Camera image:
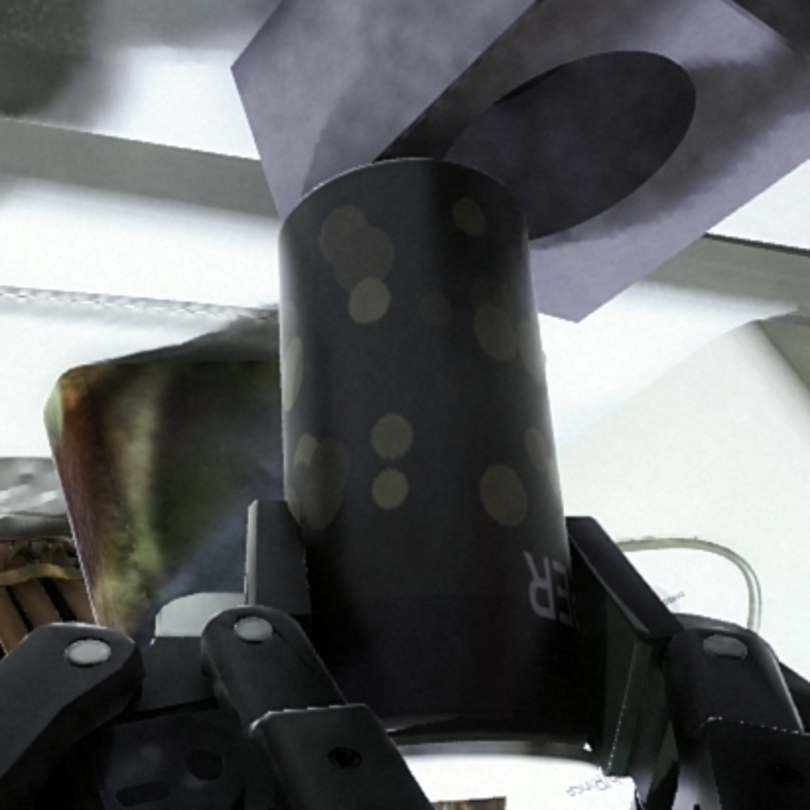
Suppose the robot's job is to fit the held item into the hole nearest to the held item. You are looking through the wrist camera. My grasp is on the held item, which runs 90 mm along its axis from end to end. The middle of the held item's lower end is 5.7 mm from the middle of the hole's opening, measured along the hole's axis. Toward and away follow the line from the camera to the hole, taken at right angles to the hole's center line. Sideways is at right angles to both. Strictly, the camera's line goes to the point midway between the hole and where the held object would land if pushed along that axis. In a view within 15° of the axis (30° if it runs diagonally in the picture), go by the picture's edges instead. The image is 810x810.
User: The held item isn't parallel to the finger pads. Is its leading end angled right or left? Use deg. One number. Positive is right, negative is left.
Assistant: -4
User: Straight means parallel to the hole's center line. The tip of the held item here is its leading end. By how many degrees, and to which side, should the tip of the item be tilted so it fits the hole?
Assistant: 12° to the left
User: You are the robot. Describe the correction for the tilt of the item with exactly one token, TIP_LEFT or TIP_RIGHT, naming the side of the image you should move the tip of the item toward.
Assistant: TIP_LEFT
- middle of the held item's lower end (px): (398, 230)
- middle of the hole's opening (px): (561, 157)
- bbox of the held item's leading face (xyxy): [279, 151, 519, 294]
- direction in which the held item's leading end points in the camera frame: [-0.04, -0.93, 0.35]
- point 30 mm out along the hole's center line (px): (629, 303)
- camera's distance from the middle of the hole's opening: 20.3 cm
